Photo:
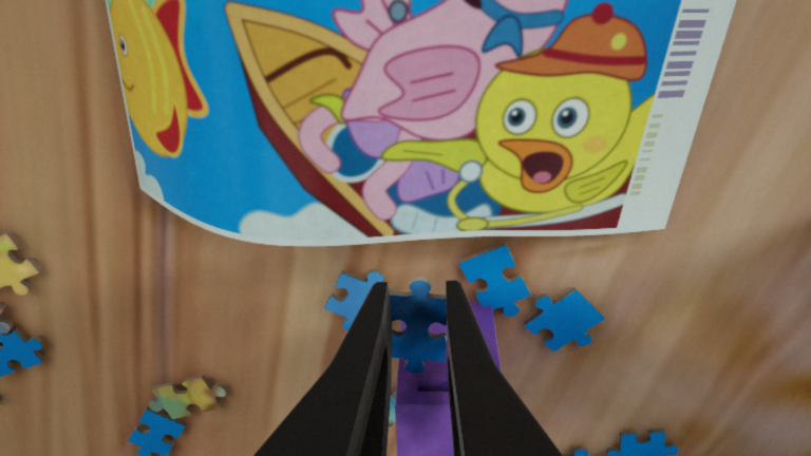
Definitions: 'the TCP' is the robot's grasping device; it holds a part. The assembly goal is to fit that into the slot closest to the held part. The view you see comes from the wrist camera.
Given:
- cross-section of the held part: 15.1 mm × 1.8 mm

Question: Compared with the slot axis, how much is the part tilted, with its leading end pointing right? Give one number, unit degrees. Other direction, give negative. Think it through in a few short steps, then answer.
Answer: Leading end at (414, 371)
30 mm back along its center line: (420, 278)
If it were straight, that would be at (412, 277)
The difference has a component of 8.3 px right
At about 4.17 px/mm, that's 8.3 / 4.17 = 2.0 mm
Its back end leans asin(2.0 / 30) = 4° that way, so its leading end points left
=> -4
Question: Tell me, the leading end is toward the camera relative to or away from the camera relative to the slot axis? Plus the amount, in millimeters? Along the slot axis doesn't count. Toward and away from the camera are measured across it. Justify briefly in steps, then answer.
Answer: Leading end at (414, 371), slot at (450, 386)
Gap along the axis ≈ 2.0 mm
Pushed straight in, it lands at (414, 376)
Its miss has a component of 9.0 px away from the camera
Scale that way ≈ 2.72 px/mm
Offset = 9.0 / 2.72 = 3.3 mm
=> away, 3.3 mm
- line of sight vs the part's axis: 46°
